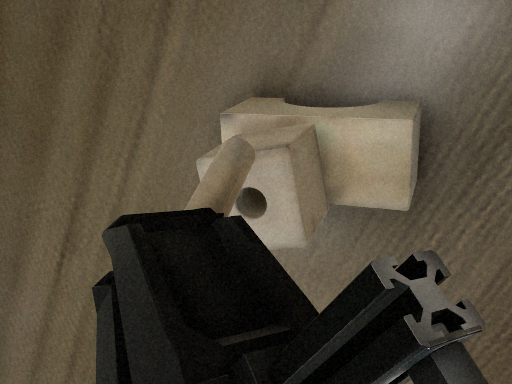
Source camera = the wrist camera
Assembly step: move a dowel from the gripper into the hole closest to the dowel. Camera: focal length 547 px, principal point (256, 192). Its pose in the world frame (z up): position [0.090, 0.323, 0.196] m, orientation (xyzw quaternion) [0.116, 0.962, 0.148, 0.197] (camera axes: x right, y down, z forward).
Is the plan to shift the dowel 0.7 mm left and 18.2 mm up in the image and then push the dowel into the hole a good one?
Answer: No. That move goes the wrong way. Swing the dowel's rear end 5° left and 16° up in the image, pivoting on its leading end. Move the dowel 0.7 mm left and 18.2 mm down in the image. Then guide it straight in.

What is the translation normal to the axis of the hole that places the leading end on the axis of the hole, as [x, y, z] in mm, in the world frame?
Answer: [6.1, 17.2, 0.0]

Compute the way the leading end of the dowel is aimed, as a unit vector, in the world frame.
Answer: [0.00, -0.29, -0.96]

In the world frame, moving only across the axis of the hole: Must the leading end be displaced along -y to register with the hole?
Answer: no
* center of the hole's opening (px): (250, 203)
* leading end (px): (238, 152)
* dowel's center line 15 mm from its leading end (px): (220, 186)
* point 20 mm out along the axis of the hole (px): (222, 231)
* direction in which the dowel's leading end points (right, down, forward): [0.25, -0.59, 0.77]
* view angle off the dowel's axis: 37°
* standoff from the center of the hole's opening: 10.6 mm
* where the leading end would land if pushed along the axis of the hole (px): (252, 142)
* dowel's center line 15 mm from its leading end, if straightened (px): (214, 169)
